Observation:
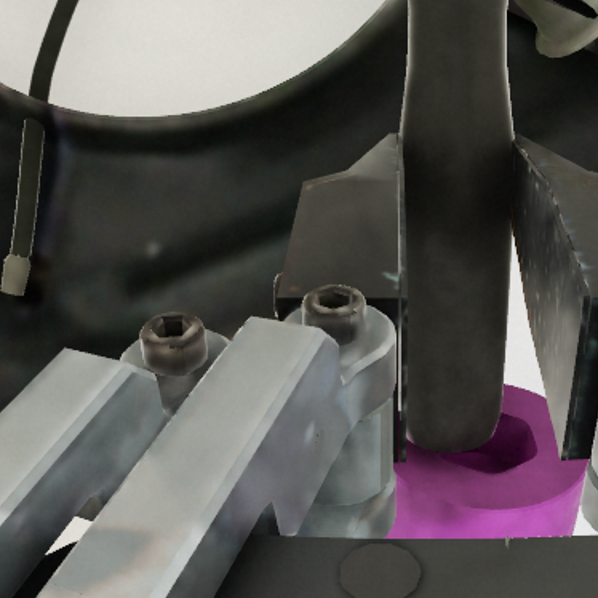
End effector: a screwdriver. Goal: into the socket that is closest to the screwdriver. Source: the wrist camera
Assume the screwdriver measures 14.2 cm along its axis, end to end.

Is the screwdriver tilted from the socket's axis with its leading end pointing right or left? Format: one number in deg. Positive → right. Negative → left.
3.2

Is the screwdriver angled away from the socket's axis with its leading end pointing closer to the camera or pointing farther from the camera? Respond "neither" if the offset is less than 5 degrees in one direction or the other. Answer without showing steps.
neither

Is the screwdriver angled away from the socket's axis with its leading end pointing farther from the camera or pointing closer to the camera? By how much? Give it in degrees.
closer, 3.4 degrees
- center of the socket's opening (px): [484, 438]
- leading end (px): [447, 432]
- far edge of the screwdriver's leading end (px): [451, 408]
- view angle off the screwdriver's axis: 56.5 degrees
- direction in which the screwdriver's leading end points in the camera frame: [0.00, 0.95, 0.31]
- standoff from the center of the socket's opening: 1 mm
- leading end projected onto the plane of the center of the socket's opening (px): [447, 438]
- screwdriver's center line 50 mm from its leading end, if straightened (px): [473, 161]
